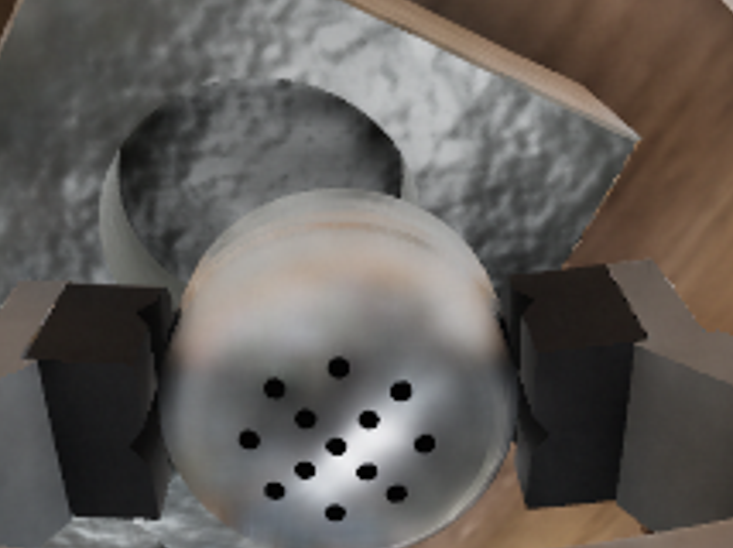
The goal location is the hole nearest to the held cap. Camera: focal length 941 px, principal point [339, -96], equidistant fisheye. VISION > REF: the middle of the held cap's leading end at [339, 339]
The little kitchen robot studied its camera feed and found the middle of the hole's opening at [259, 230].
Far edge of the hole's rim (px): [272, 363]
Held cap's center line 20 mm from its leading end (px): [337, 432]
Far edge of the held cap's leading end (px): [347, 472]
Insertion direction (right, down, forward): [-0.07, -0.10, 0.99]
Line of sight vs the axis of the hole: 26 degrees
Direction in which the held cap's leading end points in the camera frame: [0.01, 0.05, 1.00]
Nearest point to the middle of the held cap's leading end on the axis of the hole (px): [259, 256]
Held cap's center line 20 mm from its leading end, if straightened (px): [357, 461]
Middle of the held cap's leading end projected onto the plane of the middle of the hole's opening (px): [335, 310]
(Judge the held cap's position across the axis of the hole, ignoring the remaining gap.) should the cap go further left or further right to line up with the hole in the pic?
further left
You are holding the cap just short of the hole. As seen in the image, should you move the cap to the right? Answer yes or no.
No
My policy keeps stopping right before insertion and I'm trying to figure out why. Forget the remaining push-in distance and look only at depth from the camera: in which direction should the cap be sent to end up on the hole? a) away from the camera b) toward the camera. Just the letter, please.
b
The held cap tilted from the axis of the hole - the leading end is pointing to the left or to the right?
Right
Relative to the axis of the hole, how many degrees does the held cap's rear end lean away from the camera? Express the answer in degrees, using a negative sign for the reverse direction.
-9
